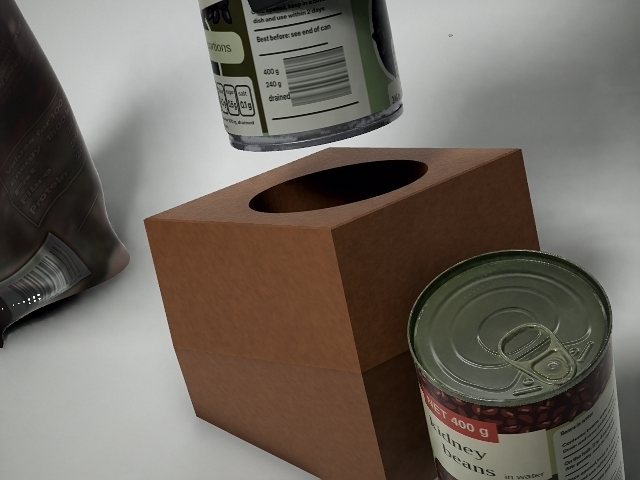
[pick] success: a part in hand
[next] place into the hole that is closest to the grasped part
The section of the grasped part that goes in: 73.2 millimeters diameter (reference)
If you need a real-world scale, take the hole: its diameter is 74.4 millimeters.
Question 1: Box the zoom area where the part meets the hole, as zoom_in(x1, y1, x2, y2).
zoom_in(120, 0, 470, 350)
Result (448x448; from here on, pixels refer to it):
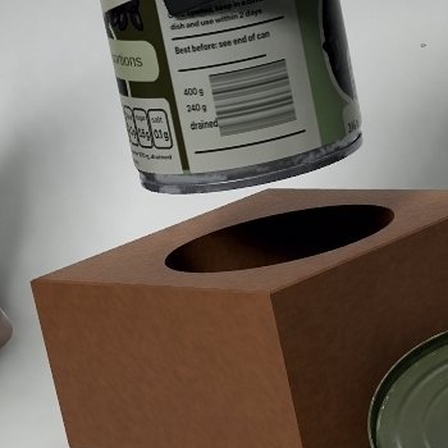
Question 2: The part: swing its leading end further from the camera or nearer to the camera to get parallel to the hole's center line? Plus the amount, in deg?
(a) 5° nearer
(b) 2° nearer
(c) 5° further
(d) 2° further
b
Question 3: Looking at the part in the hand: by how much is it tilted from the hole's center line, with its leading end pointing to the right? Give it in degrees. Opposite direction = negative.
-1
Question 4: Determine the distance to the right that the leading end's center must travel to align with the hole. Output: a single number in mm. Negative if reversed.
3.5
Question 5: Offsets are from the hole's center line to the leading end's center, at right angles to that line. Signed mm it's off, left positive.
3.5 mm
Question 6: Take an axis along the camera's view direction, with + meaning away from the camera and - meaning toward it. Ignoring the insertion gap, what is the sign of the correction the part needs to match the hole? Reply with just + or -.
-
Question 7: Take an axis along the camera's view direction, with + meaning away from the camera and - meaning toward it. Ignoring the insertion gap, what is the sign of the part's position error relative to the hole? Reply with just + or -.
+
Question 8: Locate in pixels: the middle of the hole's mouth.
(279, 237)
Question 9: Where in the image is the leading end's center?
(251, 161)
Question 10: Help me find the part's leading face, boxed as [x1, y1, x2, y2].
[141, 130, 363, 194]
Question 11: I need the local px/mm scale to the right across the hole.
3.2
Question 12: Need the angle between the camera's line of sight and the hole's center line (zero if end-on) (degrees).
78°
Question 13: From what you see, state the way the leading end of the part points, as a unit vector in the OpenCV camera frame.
[0.19, 0.95, 0.27]
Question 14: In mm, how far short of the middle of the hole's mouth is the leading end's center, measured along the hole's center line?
25.0 mm
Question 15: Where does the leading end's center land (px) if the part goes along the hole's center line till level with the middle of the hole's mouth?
(267, 237)
